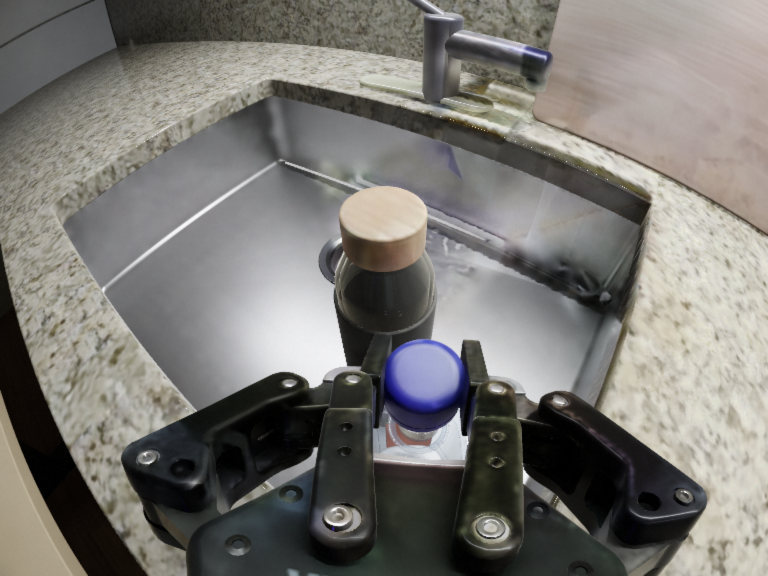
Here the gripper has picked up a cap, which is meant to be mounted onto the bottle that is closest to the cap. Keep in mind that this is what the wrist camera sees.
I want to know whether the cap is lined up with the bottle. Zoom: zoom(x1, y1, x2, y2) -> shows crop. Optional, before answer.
zoom(310, 330, 460, 480)
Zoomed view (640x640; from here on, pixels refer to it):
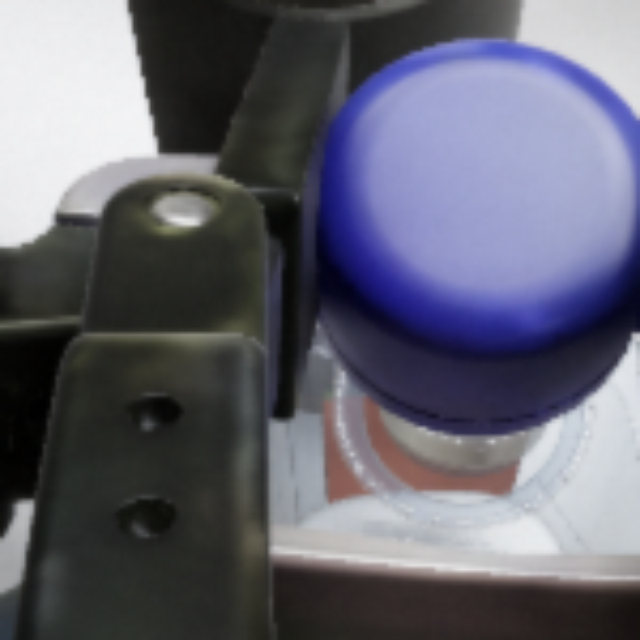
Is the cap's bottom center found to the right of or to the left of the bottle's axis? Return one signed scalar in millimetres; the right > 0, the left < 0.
-0.6
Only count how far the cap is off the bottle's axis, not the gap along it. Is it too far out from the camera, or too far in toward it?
Too far in toward the camera, 7.6 mm.
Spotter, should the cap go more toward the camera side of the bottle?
No
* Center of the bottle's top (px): (473, 349)
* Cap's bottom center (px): (478, 282)
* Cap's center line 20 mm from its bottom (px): (488, 189)
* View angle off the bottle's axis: 22°
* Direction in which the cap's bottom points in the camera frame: [0.05, 0.63, 0.77]
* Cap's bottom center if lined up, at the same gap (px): (496, 213)
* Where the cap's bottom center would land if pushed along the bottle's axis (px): (458, 408)
